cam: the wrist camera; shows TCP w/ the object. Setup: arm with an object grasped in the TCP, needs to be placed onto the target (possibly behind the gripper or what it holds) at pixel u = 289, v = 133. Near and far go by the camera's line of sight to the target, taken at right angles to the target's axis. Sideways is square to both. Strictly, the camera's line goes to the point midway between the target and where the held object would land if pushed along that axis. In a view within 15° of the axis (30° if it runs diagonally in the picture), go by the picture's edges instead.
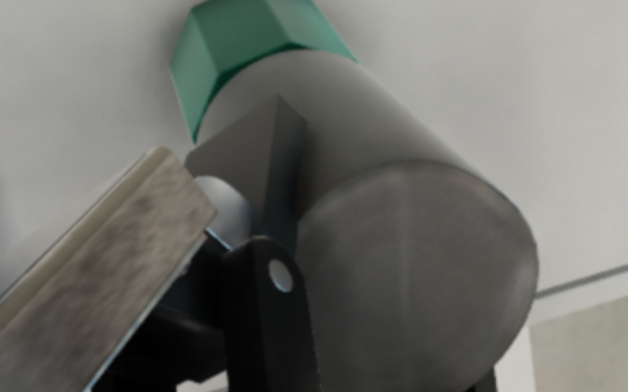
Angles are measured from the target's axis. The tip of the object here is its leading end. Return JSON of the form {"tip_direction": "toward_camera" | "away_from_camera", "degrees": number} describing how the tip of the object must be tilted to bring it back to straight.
{"tip_direction": "toward_camera", "degrees": 5}
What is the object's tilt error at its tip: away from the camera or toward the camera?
The tip is off by 5° away from the camera.
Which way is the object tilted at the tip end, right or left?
Left
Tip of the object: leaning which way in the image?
Left
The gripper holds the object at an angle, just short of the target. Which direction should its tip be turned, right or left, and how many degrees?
Right, 3 degrees
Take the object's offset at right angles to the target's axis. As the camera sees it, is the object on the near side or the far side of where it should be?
the far side
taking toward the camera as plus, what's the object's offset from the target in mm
-2.6 mm
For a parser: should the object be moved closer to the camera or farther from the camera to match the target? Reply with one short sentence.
It should be moved closer to the camera.
